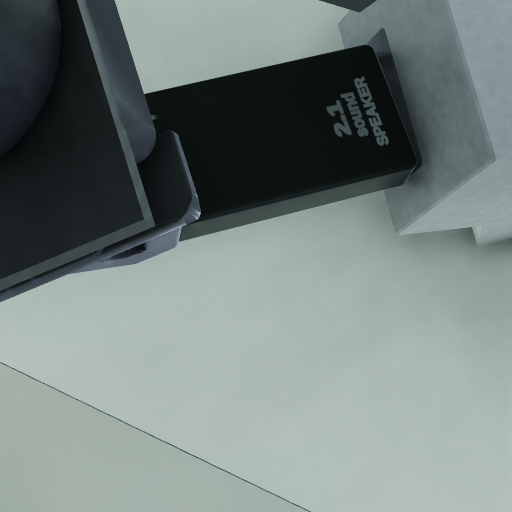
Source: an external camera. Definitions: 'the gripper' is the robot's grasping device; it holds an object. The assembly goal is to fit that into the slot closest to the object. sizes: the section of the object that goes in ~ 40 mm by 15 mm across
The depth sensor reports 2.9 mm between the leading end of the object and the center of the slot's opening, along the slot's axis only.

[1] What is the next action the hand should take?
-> Tilt the object's back end 9° toward the top of the picture and 10° toward the viewer, pivoting on its leading end. Roll it 3° clockwise, as seen from its back end. Move the object 2 mm toward the top of the picture and 6 mm away from the viewer. Then push it straight in.
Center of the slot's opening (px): (388, 108)
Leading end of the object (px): (390, 113)
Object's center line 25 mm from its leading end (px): (309, 132)
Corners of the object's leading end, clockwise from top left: (373, 41), (420, 163), (407, 185), (361, 66)
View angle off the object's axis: 69°
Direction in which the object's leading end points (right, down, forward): [0.94, -0.24, 0.24]
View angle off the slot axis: 59°
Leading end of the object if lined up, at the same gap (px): (379, 108)
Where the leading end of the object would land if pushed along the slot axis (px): (398, 112)
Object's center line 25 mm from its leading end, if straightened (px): (313, 118)
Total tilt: 14°
